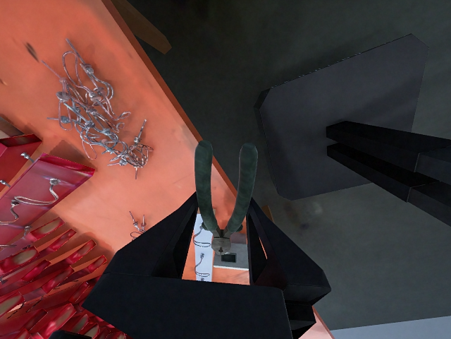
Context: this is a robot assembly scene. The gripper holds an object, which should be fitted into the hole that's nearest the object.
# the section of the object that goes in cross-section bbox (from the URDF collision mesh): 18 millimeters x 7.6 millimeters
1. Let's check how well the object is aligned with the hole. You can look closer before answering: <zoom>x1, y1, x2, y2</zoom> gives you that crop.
<zoom>180, 190, 280, 290</zoom>
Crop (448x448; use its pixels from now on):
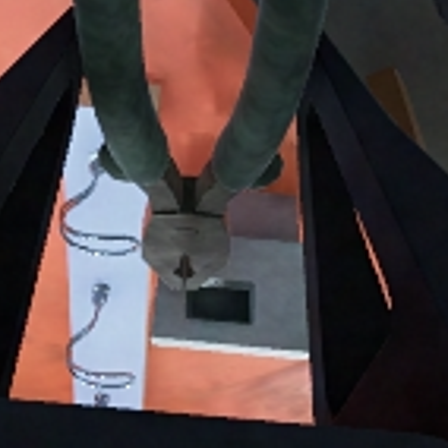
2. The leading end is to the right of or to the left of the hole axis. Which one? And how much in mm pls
12.3 mm left
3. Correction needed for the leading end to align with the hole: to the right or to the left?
Right
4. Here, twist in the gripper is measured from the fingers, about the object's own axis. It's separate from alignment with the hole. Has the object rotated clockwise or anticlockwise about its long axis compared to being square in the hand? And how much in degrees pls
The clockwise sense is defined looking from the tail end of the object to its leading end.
1° anticlockwise
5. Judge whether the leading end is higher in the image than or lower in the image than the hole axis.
Higher
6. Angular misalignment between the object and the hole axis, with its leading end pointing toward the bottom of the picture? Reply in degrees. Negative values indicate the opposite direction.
11
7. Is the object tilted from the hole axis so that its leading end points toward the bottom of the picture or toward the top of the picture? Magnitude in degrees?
11° down
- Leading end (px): x=183, y=281
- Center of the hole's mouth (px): x=220, y=300
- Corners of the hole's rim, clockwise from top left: x=188, y=275, x=254, y=282, x=254, y=325, x=184, y=318
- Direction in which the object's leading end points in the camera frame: [-0.05, 0.78, 0.62]
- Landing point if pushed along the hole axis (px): x=183, y=289
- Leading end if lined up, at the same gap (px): x=223, y=292
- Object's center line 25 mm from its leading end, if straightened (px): x=185, y=265
